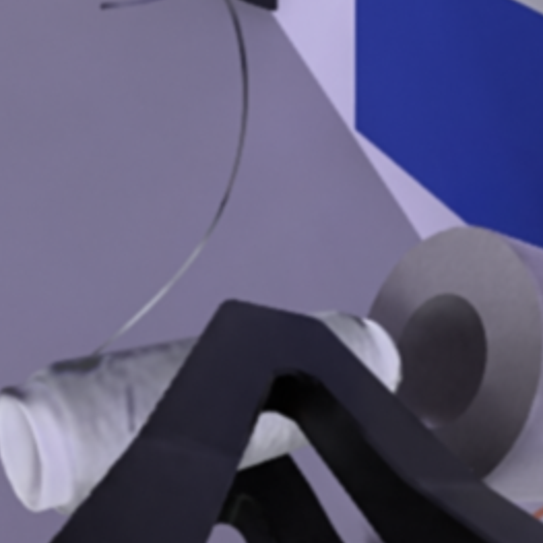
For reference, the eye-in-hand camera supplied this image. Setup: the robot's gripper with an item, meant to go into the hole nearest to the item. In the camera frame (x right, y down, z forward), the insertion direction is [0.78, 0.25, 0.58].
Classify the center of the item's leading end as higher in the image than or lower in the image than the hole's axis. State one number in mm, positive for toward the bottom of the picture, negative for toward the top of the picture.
2.5
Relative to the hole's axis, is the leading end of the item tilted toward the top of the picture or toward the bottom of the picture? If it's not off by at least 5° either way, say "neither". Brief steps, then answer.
Leading end at (366, 363)
50 mm back along its center line: (78, 438)
If it were straight, that would be at (55, 297)
The difference has a component of 125.2 px toward the bottom of the picture
At about 8.12 px/mm, that's 125.2 / 8.12 = 15.4 mm
Its tail end leans asin(15.4 / 50) = 18° that way, so its leading end points toward the top of the picture
Answer: Up
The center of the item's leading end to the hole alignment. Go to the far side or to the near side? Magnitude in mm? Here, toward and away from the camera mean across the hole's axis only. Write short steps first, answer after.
Leading end at (366, 363), hole at (437, 360)
Gap along the axis ≈ 3.0 mm
Pushed straight in, it lands at (381, 366)
Its miss has a component of 53.7 px to the far side
Scale that way ≈ 4.12 px/mm
Offset = 53.7 / 4.12 = 13.0 mm
Answer: Near side, 13.0 mm
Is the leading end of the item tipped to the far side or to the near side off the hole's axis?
Far side
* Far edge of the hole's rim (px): (395, 352)
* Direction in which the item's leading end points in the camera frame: [0.65, -0.06, 0.75]
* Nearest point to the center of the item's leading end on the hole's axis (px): (422, 357)
